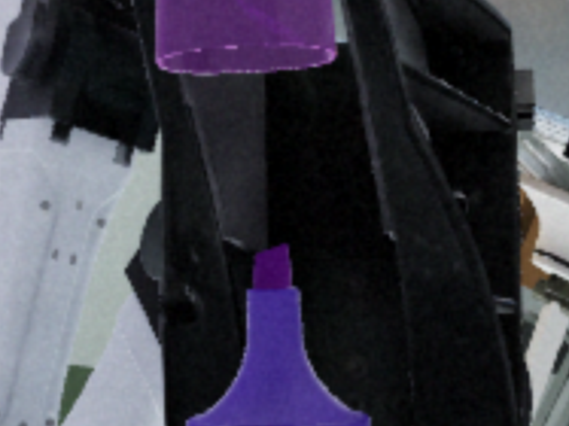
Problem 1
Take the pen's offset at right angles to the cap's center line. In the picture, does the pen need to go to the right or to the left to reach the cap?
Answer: It needs to go to the left.
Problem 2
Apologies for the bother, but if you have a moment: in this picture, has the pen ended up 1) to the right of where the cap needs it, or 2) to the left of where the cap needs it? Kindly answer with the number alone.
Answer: 1
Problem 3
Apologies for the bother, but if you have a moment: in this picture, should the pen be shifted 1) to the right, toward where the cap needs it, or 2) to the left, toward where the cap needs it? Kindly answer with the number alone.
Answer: 2
